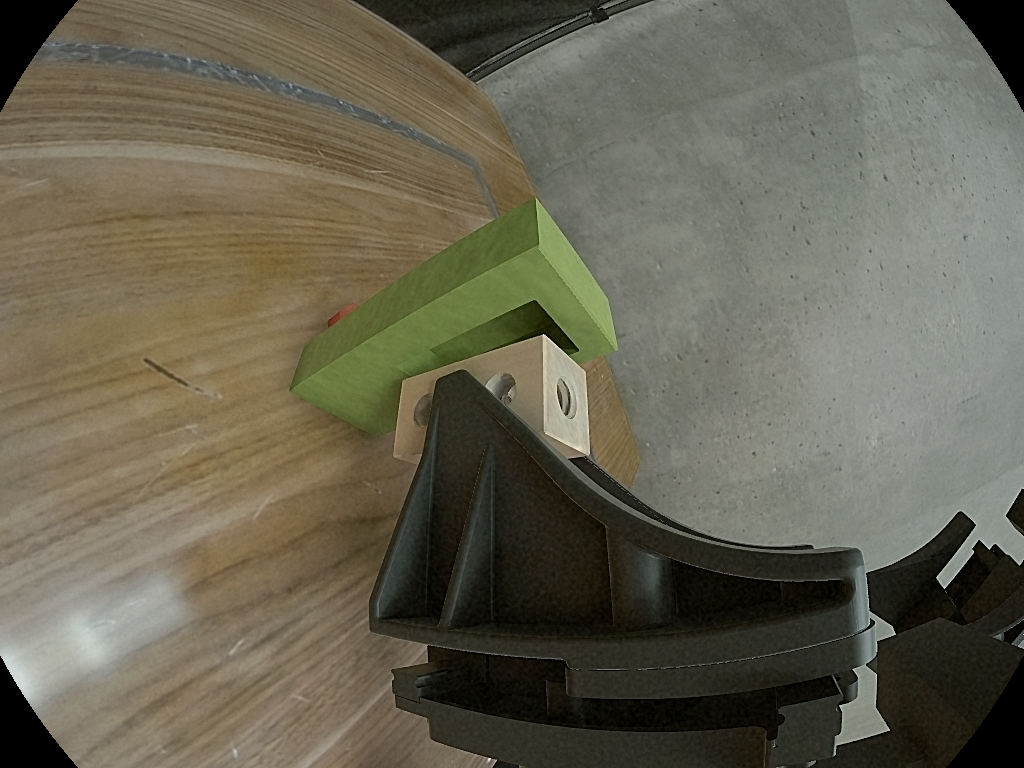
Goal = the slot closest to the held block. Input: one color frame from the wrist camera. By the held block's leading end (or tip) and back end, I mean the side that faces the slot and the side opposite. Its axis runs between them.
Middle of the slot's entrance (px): [484, 358]
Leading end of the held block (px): [489, 375]
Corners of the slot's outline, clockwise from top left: [395, 366], [535, 299], [580, 350], [448, 400]
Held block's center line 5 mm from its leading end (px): [489, 388]
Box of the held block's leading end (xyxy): [401, 332, 586, 404]
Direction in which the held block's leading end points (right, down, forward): [0.02, -0.91, 0.41]
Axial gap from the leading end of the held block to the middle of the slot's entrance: 7.3 mm
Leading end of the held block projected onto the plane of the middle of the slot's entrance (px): [490, 358]
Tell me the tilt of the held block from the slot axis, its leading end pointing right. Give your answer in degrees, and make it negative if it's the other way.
0.4
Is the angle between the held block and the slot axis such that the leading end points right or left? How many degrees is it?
0.4 degrees right
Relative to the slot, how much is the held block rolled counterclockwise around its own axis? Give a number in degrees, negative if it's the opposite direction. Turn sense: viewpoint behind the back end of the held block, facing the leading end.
-0.3
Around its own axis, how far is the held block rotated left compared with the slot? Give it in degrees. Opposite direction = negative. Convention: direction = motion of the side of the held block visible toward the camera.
-0.3
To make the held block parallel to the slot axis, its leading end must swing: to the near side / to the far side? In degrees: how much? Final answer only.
8.6 degrees to the far side
